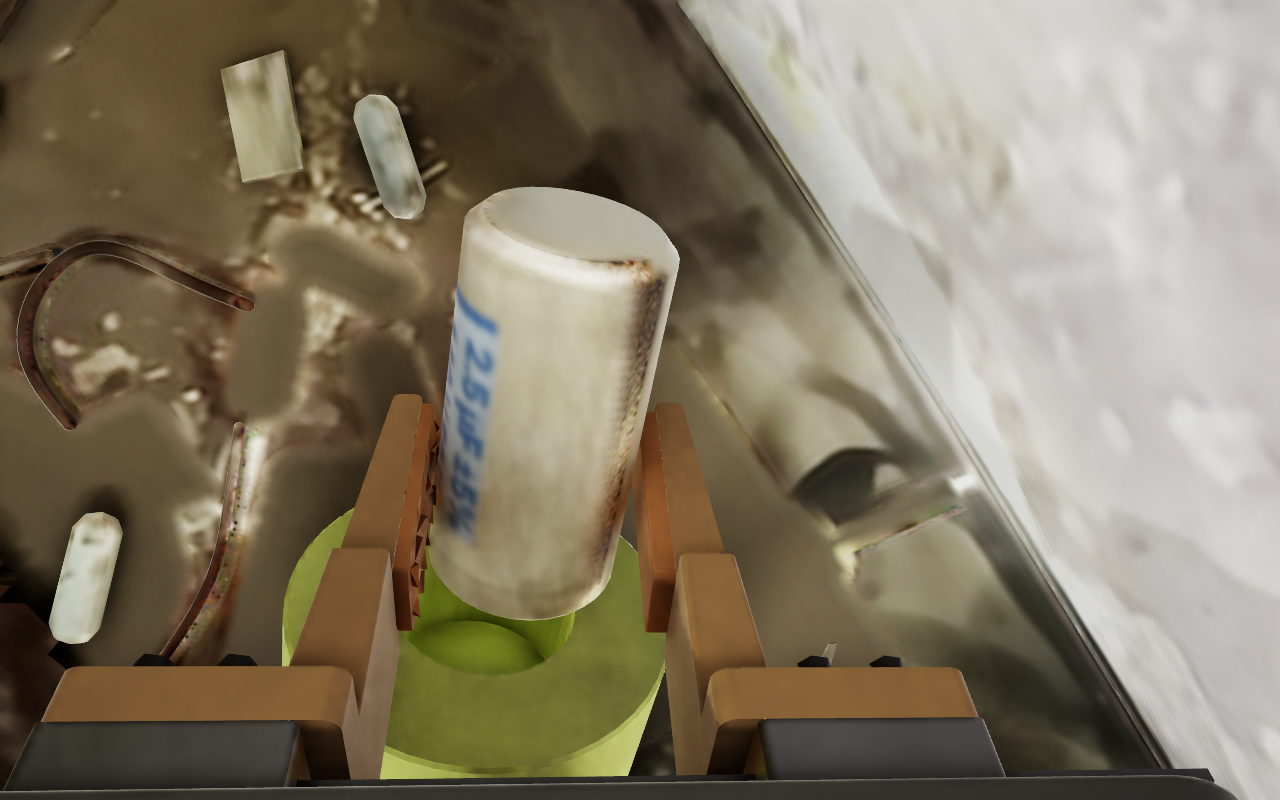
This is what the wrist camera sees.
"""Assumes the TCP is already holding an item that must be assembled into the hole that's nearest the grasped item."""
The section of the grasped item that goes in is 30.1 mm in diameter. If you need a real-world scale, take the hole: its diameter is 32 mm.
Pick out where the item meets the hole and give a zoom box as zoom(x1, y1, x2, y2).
zoom(120, 80, 840, 800)
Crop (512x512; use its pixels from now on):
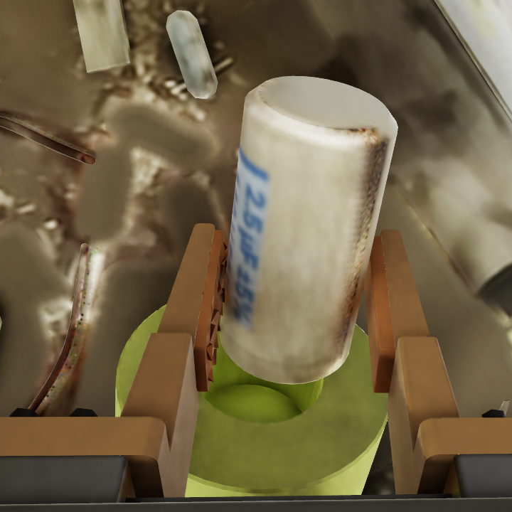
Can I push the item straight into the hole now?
Not yet. Tilt the item's rear end 3 degrees toward the camera, pivoting on its leading end. Move the item 4.4 mm left and 5.6 mm away from the camera. Then push it straight in.
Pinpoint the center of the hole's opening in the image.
(260, 371)
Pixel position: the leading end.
(284, 339)
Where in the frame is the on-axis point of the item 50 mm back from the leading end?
(322, 144)
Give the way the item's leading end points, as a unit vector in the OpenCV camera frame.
[-0.21, 0.84, 0.50]
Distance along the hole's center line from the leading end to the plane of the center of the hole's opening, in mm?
17.4 mm
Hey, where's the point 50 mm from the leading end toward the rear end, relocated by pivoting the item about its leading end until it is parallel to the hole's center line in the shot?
(323, 151)
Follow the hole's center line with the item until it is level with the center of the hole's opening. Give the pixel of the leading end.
(274, 390)
